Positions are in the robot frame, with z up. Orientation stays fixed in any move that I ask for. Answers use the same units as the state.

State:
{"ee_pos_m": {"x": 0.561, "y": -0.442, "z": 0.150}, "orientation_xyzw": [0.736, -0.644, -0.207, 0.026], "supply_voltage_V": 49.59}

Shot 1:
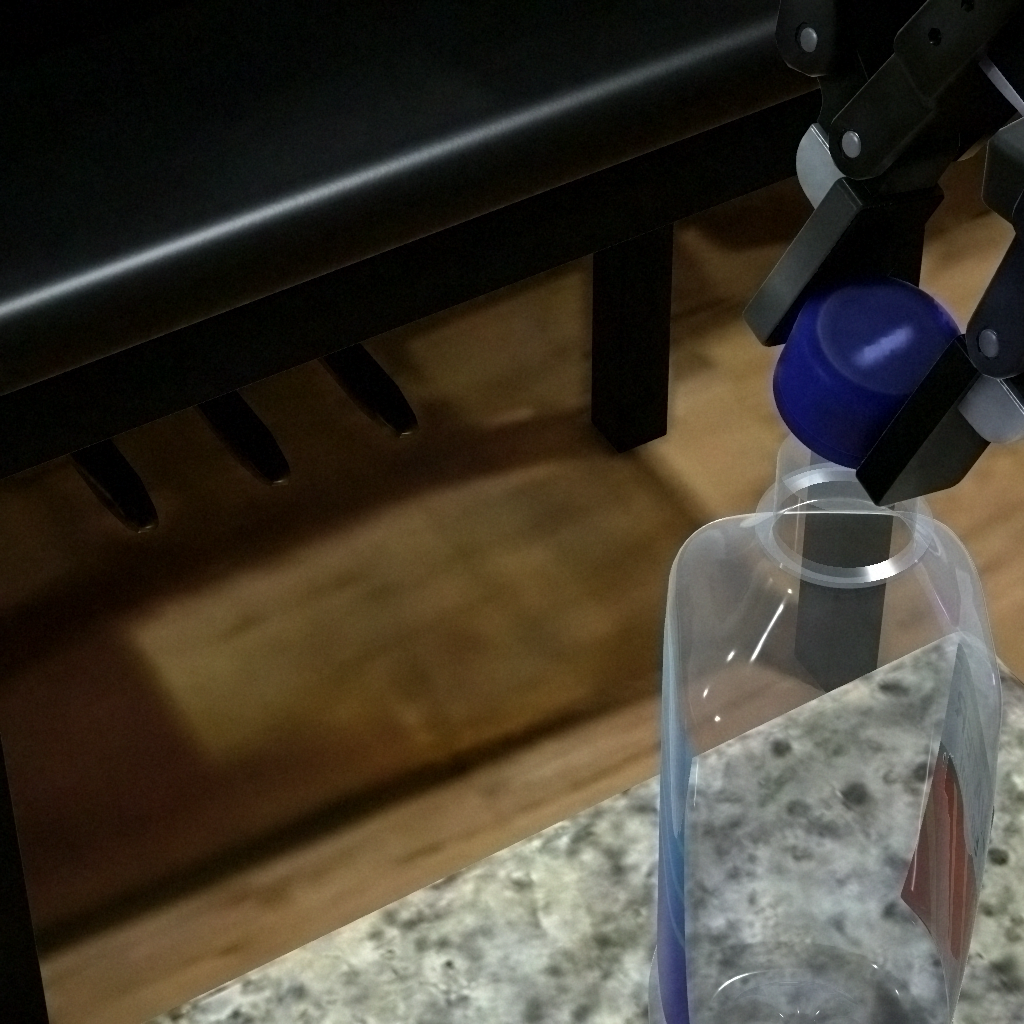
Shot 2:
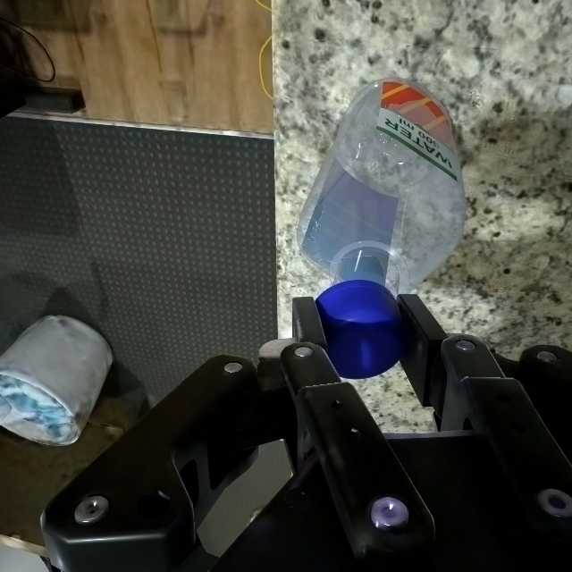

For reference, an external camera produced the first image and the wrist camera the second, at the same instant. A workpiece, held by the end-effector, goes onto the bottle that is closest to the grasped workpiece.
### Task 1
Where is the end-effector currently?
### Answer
{"x": 0.561, "y": -0.442, "z": 0.150}
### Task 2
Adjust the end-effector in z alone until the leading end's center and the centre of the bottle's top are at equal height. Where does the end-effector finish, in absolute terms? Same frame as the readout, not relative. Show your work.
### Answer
Now at {"x": 0.561, "y": -0.442, "z": 0.150}
Move by {"x": 0.000, "y": 0.000, "z": -0.012}
x: 0.561 + 0.000 = 0.561
y: -0.442 + 0.000 = -0.442
z: 0.150 - 0.012 = 0.138
Answer: {"x": 0.561, "y": -0.442, "z": 0.138}
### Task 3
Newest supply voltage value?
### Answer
49.59 V
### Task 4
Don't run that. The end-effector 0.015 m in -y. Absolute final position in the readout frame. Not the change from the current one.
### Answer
{"x": 0.561, "y": -0.457, "z": 0.150}
